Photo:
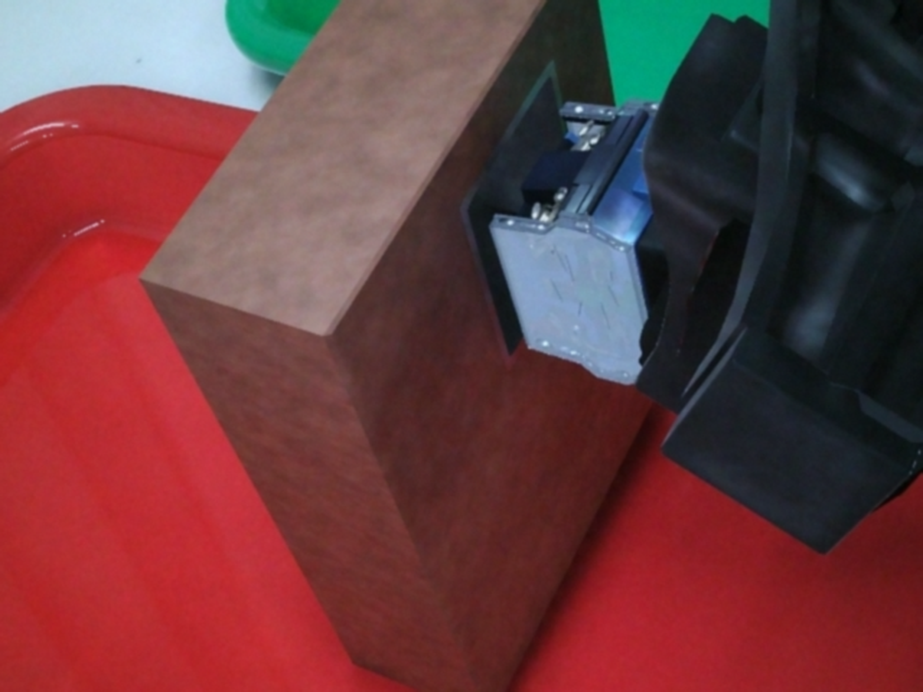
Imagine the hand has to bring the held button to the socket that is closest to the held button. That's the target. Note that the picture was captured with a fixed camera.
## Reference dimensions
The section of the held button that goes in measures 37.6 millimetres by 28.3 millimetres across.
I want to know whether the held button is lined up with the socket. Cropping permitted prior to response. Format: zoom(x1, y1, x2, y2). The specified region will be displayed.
zoom(260, 0, 810, 550)
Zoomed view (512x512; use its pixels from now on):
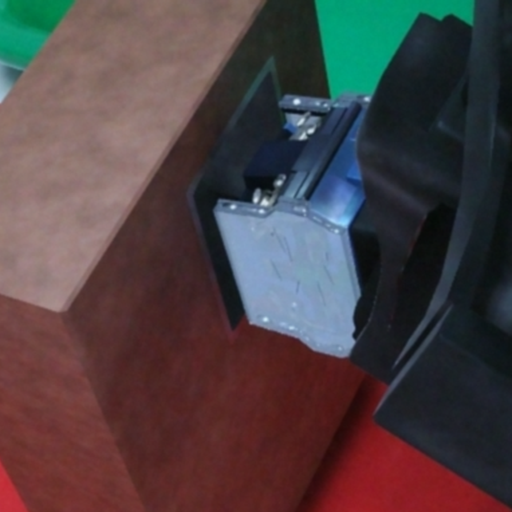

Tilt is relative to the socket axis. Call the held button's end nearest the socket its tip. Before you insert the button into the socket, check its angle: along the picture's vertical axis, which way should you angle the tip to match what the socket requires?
Up

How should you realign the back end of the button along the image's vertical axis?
Tilt it down

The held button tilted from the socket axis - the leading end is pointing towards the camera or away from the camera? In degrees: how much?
away, 2.4°

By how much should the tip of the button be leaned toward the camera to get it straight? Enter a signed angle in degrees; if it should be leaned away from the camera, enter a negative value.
2.4°

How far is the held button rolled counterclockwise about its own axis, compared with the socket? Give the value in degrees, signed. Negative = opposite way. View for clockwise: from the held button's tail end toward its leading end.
-1.7

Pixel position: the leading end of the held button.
[265, 210]

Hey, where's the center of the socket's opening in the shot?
[250, 205]

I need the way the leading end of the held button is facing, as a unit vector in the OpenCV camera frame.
[-0.86, -0.22, 0.45]

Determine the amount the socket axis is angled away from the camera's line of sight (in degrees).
66.7°

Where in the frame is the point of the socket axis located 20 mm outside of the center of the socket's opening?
[355, 232]

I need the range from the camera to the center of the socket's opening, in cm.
26.6 cm

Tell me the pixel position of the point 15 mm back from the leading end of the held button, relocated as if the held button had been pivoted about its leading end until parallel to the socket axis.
[344, 230]

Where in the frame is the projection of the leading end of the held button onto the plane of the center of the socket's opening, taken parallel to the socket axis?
[251, 206]
